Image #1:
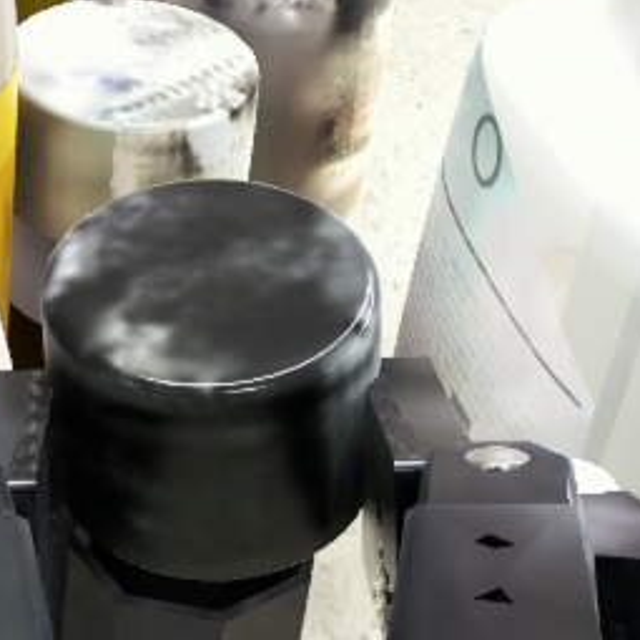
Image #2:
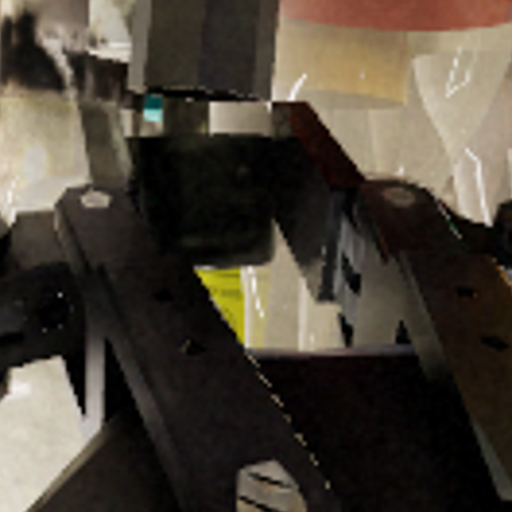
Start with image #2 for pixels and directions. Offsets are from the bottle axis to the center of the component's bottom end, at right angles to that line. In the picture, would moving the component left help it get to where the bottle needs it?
No
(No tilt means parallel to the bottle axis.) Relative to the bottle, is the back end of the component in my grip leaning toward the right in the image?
Yes
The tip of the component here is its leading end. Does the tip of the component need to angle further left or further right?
Further right
